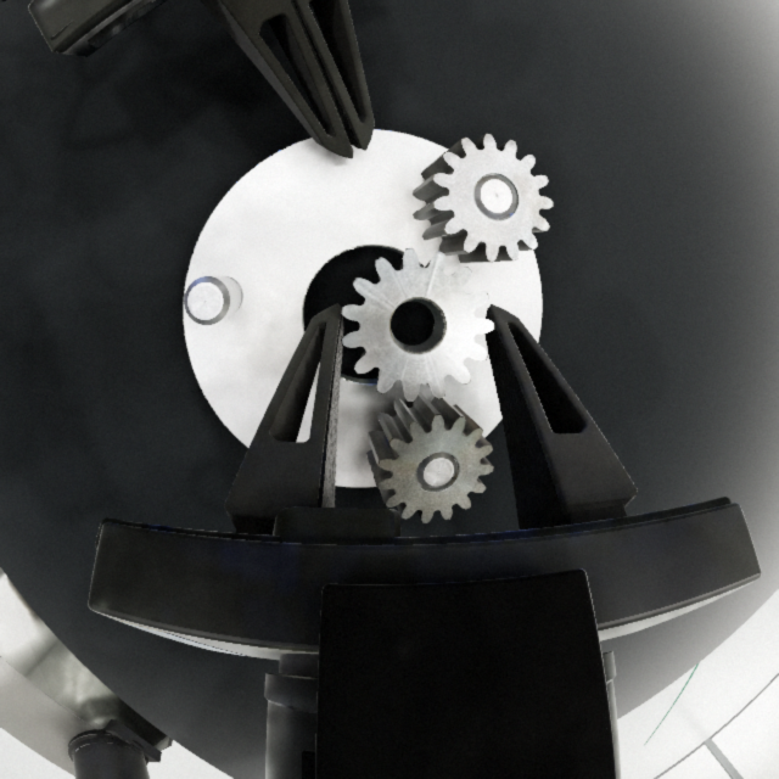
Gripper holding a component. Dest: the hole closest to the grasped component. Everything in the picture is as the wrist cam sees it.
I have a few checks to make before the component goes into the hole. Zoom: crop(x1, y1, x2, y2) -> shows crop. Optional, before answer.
crop(250, 150, 560, 460)
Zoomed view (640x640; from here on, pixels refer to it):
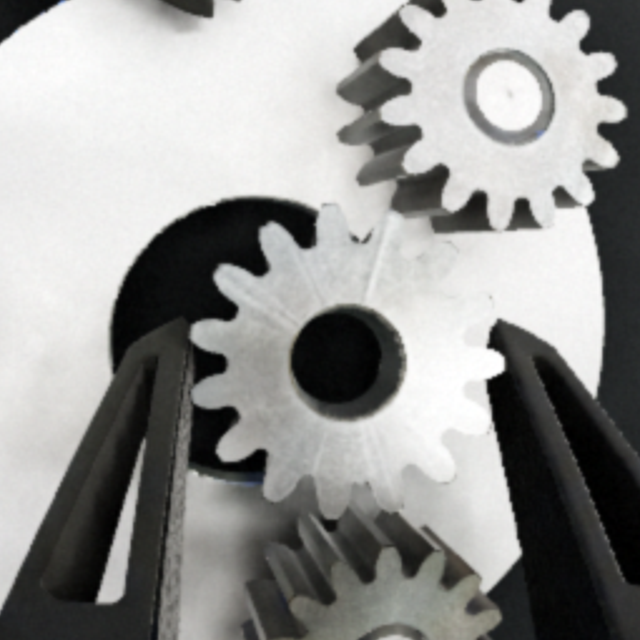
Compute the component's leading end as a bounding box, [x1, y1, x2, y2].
[206, 228, 464, 485]
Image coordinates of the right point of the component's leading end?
x=464, y=357
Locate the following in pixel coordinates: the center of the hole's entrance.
x=256, y=342
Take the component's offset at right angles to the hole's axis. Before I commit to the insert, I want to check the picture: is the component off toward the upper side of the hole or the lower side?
It's off toward the lower side in the picture.
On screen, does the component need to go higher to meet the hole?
Yes
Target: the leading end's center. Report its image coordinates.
x=335, y=357
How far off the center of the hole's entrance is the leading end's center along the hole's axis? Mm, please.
Hard to tell from nearly end-on: roughly 0 to 14 mm. A look from the side would settle it.
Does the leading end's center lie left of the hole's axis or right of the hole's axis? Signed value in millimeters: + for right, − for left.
11
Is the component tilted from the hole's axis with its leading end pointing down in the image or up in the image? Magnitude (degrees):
Down, 6°
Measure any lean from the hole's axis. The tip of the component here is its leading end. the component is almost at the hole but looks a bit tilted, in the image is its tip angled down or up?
its tip is angled down.
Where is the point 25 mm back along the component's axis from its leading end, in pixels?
x=347, y=362
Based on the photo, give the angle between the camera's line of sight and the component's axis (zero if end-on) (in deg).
4°
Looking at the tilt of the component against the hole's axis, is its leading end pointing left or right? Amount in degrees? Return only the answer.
Right, 11°
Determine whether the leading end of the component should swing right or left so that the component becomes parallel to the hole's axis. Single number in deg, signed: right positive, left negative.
-11
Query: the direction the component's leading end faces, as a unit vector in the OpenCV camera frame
[0.00, -0.19, 0.98]
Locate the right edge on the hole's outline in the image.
x=396, y=340
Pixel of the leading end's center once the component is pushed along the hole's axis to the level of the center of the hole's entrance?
x=320, y=350
